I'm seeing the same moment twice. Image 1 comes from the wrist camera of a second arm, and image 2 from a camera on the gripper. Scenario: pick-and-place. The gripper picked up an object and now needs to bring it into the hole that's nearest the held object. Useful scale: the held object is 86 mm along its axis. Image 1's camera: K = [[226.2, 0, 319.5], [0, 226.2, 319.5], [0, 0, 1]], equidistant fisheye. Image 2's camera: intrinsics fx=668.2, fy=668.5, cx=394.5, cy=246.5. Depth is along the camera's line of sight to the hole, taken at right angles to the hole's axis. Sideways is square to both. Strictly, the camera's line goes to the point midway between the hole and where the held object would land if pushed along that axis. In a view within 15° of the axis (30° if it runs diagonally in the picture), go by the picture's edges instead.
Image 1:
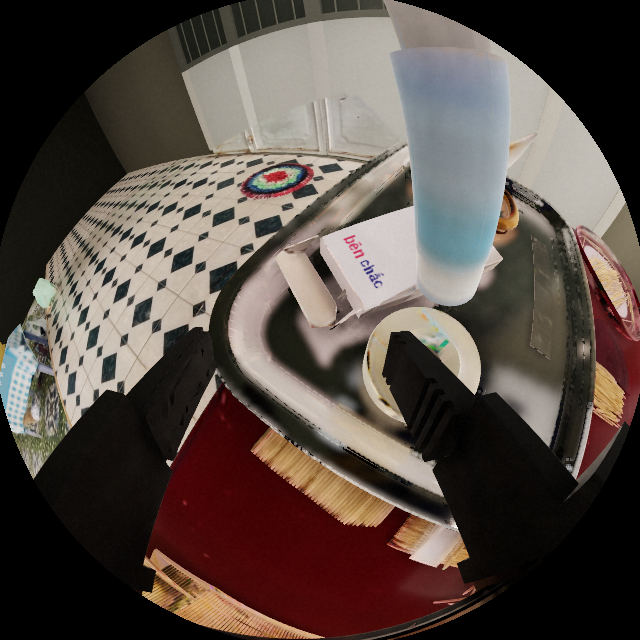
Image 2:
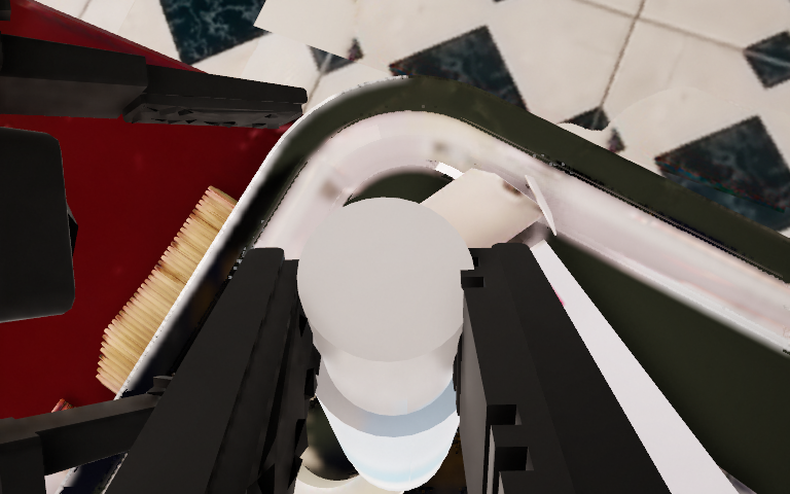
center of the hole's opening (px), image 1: (428, 360)
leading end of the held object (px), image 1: (447, 279)
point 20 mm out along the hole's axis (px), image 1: (449, 340)
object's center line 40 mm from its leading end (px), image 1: (458, 157)
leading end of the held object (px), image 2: (396, 437)
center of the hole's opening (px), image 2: (327, 429)
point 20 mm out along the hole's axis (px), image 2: (311, 433)
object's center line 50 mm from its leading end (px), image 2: (391, 375)
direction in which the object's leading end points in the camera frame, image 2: [0.01, 0.43, 0.90]
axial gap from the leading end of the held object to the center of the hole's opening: 25.2 mm
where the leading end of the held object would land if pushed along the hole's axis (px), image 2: (404, 432)
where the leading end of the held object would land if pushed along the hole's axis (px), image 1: (425, 315)
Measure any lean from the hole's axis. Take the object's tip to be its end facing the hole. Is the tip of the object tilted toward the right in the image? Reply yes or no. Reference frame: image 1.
yes
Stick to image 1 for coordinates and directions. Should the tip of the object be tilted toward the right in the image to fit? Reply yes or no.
no
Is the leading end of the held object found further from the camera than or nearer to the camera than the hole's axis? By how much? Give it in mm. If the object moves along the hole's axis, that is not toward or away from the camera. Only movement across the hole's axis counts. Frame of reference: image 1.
further, 14.5 mm
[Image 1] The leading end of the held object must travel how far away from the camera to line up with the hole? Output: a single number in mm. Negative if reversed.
-14.5
